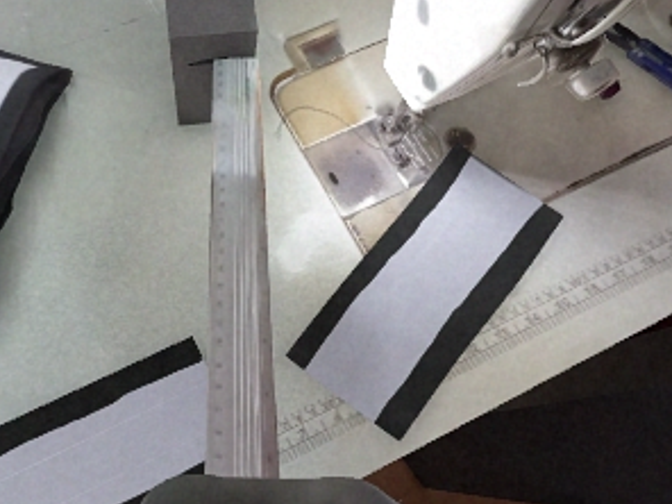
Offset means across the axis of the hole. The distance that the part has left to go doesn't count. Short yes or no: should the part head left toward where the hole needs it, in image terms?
Yes
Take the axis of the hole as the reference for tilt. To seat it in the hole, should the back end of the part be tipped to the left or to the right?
right
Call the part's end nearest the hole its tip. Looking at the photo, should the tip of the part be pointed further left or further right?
It should be pointed further left.
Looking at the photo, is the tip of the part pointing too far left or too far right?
It's pointing too far right.
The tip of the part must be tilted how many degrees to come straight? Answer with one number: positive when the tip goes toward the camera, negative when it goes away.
+13°
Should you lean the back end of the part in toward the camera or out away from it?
away
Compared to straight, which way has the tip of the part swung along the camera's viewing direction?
Away from the camera
